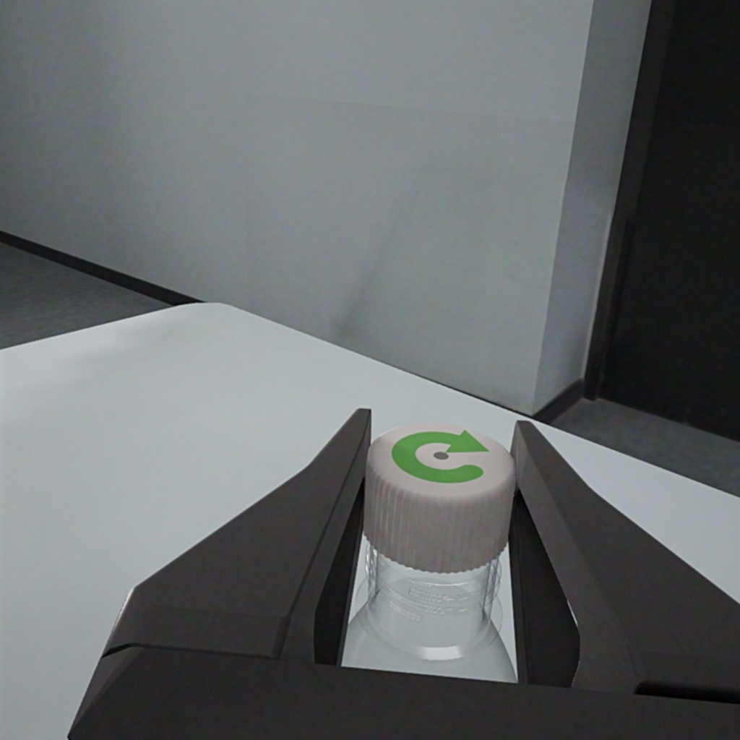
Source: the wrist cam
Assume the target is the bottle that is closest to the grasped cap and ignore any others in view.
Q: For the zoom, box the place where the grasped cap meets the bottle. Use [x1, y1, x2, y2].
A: [340, 370, 620, 650]
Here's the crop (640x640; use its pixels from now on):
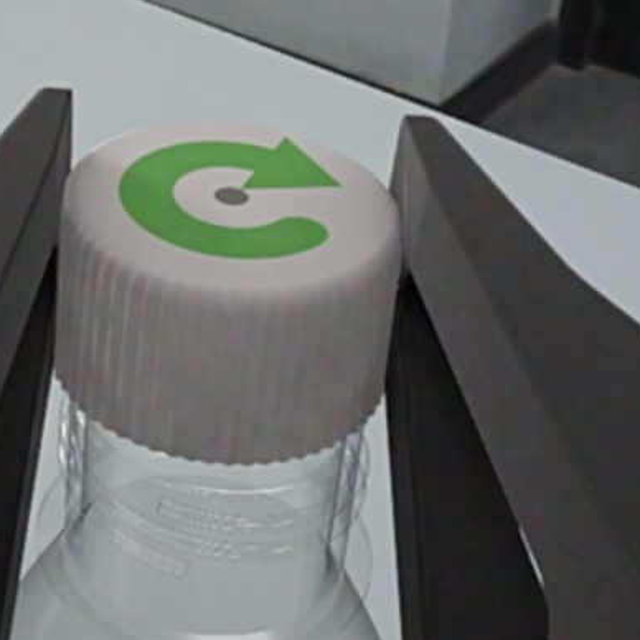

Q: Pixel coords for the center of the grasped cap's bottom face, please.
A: (216, 353)

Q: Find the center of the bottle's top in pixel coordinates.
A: (216, 397)

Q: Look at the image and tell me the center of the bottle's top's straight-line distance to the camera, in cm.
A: 15.7 cm

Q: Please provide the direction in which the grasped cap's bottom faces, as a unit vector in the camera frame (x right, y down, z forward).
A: [-0.05, 0.91, 0.41]

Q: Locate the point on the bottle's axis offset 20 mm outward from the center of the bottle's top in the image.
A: (234, 212)

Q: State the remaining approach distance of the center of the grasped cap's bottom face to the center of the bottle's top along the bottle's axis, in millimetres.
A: 4 mm

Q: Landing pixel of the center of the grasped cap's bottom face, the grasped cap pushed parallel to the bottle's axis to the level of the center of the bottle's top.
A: (212, 386)

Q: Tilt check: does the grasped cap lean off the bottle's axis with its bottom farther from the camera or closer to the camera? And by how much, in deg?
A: 0°

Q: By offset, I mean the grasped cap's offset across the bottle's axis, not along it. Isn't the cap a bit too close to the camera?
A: No

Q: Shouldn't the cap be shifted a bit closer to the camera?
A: Yes

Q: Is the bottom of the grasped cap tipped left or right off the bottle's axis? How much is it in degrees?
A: 0°

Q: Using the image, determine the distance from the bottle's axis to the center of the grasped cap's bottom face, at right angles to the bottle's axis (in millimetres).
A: 2 mm
